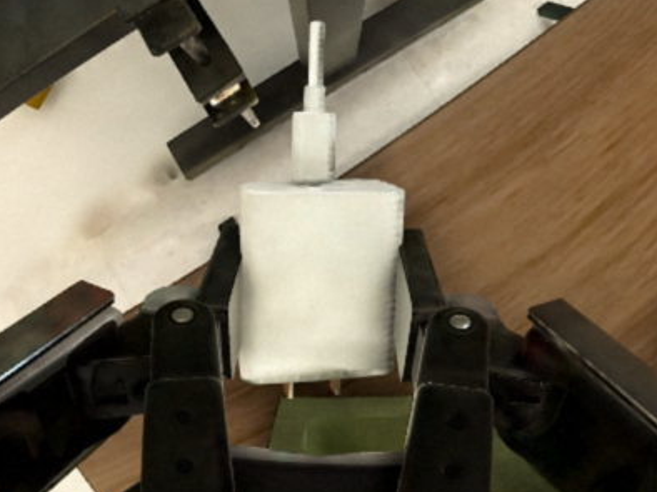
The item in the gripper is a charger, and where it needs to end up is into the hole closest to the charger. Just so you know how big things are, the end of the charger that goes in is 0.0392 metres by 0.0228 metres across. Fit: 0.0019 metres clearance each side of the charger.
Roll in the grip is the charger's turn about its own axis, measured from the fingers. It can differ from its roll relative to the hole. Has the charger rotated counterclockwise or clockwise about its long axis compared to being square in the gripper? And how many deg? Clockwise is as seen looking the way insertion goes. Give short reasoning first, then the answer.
Across its leading end, its midline runs from (285, 394) to (337, 390)
Square in the fingers, that would run from (285, 392) to (338, 393)
So it's rolled about 14° counterclockwise
Final answer: 14° counterclockwise
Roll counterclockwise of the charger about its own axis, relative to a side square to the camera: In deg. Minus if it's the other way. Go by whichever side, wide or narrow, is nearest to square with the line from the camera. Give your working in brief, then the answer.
Across its leading end, its midline runs from (285, 394) to (337, 390)
Square to the camera, that would run from (285, 392) to (338, 393)
So it's rolled about 14° counterclockwise
Final answer: 14
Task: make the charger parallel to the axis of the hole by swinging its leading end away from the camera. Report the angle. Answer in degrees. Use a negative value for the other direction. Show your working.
If it were straight, the charger would be seen about 71° from end-on
It's seen about 63° from end-on
Its back end leans 71 - 63 = 8° towards the camera, so its leading end points away from the camera
Final answer: -8
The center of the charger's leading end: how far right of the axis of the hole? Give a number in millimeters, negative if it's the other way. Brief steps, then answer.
Leading end at (311, 393), hole at (379, 433)
Gap along the axis ≈ 14.3 mm
Pushed straight in, it lands at (311, 440)
Its miss has a component of 68.7 px left
Scale that way ≈ 3.66 px/mm
Offset = 68.7 / 3.66 = 18.8 mm
Final answer: -18.8
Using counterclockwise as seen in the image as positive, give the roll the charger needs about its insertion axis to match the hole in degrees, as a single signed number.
-15
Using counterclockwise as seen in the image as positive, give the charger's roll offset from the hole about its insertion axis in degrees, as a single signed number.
15
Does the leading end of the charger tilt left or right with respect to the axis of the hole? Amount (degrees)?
2° left
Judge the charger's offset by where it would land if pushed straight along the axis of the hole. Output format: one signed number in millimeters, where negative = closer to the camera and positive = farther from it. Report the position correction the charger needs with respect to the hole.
5.0
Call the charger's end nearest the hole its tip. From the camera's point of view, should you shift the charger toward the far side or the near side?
The far side
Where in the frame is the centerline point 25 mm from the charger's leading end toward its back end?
(314, 307)
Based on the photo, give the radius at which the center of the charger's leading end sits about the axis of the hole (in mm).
19.5
